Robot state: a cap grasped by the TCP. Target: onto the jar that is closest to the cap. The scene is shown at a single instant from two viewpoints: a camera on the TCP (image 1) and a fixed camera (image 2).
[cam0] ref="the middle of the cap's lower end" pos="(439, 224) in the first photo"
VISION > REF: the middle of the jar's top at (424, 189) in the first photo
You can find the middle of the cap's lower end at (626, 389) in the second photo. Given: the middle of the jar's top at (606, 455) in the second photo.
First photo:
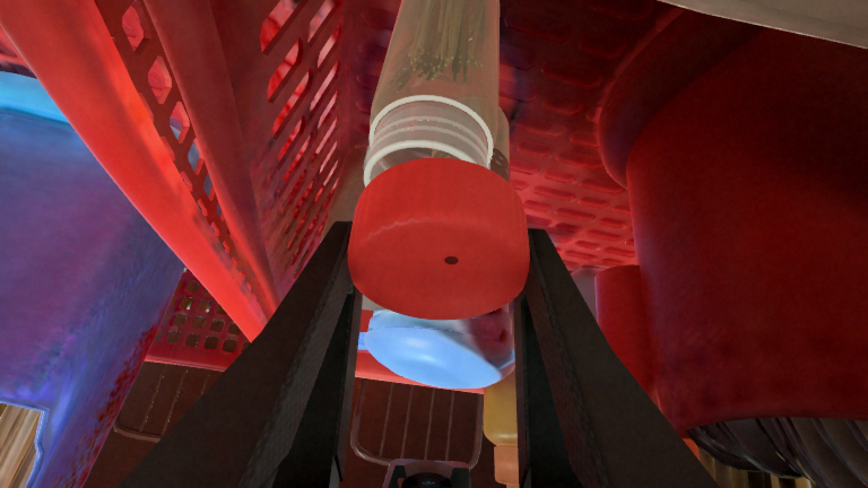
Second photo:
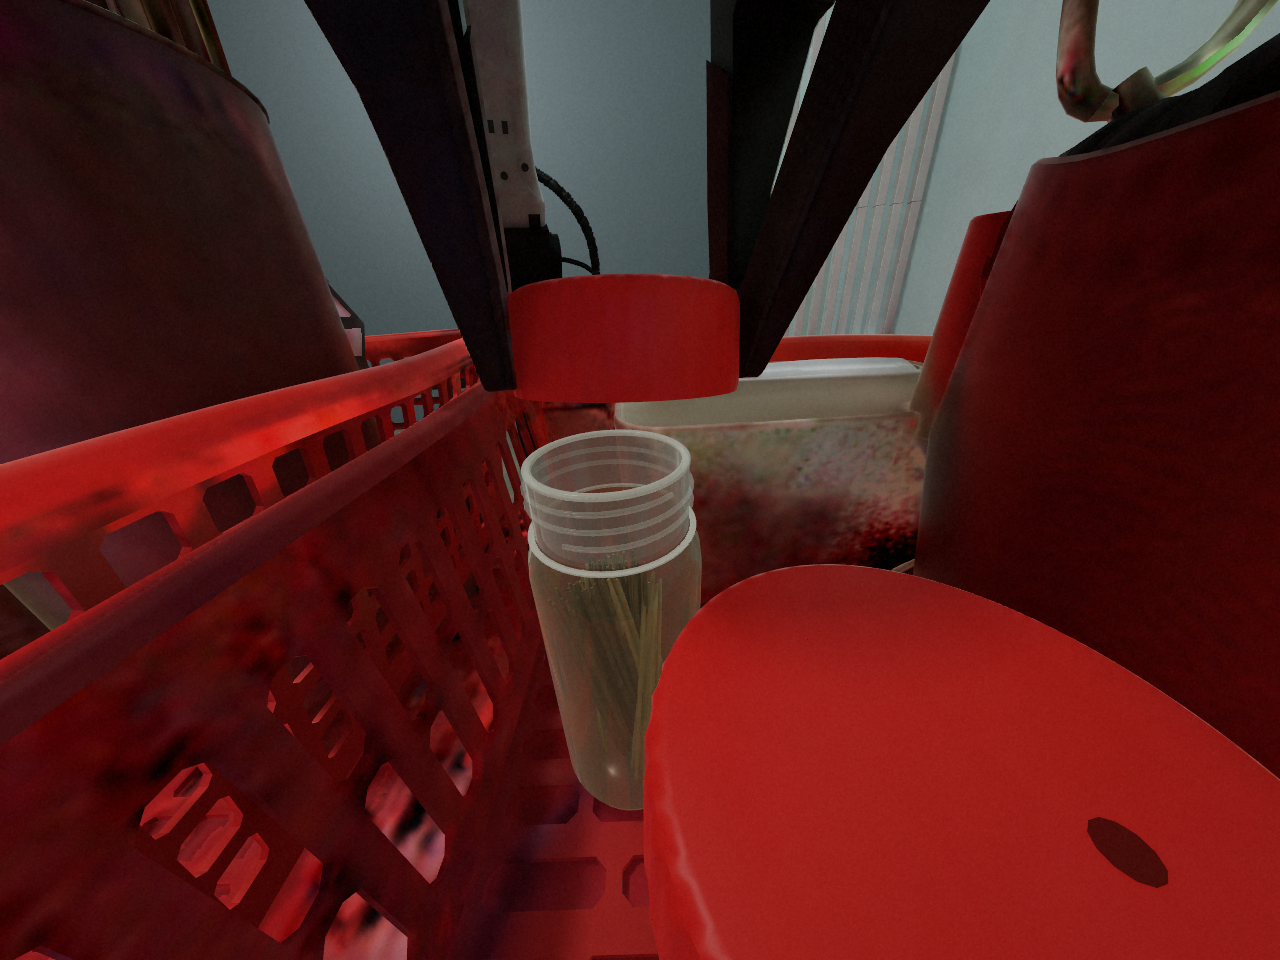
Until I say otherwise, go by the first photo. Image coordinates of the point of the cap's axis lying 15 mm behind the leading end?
(437, 273)
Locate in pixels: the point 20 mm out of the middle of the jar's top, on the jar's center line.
(415, 251)
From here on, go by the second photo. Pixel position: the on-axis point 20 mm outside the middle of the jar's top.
(596, 354)
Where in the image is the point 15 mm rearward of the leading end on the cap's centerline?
(623, 306)
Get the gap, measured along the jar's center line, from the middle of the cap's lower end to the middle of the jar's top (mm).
13 mm
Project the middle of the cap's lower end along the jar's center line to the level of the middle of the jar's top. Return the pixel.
(630, 449)
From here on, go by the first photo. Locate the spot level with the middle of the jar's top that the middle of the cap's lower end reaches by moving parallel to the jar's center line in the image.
(444, 186)
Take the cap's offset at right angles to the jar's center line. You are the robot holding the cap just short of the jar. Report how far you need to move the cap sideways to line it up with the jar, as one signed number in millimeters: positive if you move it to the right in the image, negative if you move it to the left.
-5 mm
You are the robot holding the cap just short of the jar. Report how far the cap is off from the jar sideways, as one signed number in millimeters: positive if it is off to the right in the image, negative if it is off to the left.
+5 mm
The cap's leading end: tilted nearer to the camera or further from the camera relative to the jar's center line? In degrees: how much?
Further, 8°
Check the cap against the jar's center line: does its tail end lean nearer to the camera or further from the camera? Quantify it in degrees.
Nearer, 8°
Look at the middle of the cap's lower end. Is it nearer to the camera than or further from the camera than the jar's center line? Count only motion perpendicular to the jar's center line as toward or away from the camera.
Nearer
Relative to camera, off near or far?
Near
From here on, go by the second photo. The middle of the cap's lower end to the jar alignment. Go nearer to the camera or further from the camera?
Nearer
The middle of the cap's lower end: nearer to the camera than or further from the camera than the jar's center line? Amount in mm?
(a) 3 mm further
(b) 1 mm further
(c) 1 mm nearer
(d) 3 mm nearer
a
